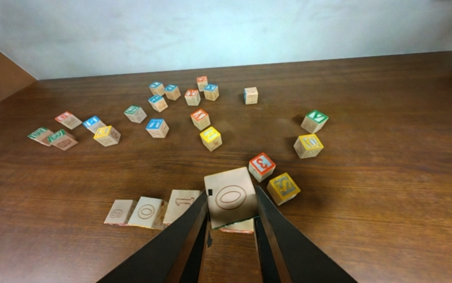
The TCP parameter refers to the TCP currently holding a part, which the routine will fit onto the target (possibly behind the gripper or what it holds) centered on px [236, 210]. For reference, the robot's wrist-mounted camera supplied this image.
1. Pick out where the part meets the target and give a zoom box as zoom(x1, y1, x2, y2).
zoom(190, 170, 290, 270)
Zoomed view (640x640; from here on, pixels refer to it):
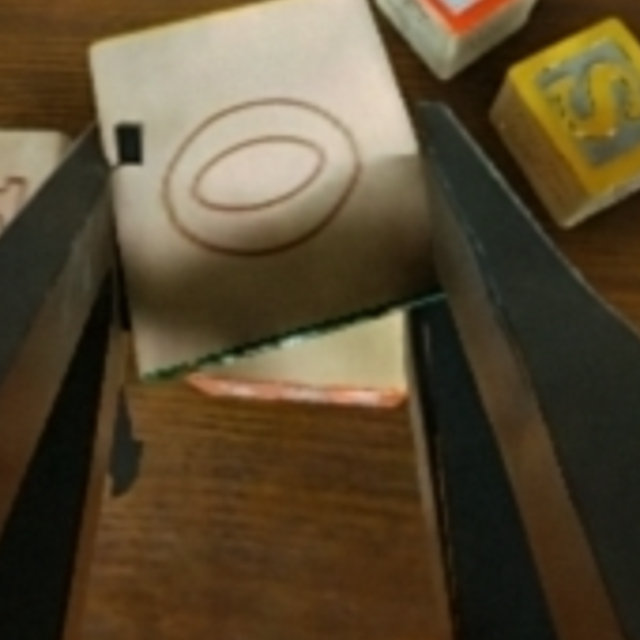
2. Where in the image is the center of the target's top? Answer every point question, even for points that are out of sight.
(297, 260)
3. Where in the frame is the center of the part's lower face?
(257, 207)
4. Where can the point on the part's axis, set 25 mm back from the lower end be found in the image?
(262, 164)
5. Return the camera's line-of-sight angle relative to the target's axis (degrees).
10°
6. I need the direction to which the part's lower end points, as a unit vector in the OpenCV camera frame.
[0.01, 0.55, 0.83]
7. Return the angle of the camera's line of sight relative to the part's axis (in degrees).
9°
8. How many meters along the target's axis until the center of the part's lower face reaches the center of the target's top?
Hard to tell from nearly end-on: probably 0.0180 to 0.0320 m. A side view would settle it.
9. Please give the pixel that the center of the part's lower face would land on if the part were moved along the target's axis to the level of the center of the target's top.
(266, 241)
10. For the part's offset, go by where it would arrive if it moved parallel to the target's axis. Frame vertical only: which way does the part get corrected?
Toward the bottom
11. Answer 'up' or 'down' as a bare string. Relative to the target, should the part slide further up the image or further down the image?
down
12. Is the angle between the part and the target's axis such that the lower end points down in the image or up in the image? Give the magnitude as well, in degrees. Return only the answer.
Up, 4°
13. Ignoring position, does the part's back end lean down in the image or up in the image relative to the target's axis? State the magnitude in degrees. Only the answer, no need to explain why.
Down, 4°
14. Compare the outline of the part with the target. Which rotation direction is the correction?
Clockwise
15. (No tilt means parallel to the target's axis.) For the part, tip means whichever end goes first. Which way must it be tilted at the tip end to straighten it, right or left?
right
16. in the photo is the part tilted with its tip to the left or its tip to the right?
left
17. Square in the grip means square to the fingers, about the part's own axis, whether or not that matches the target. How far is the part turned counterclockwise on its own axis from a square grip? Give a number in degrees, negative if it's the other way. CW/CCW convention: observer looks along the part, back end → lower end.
15
